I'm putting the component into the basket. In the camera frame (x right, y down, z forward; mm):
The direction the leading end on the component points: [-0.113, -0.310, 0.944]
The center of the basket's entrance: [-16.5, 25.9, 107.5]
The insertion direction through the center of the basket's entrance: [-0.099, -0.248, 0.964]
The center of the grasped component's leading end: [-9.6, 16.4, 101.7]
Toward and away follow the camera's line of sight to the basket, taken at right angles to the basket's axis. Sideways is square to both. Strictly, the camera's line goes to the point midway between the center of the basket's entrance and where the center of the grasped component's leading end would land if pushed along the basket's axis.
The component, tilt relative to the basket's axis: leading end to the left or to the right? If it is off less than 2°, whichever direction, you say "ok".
ok

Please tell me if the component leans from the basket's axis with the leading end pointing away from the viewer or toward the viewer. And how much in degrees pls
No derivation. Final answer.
Toward, 4°

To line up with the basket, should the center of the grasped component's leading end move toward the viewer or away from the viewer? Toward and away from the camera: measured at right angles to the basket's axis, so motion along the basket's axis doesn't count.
Away

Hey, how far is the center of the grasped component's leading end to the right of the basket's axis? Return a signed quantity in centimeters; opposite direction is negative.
0.57
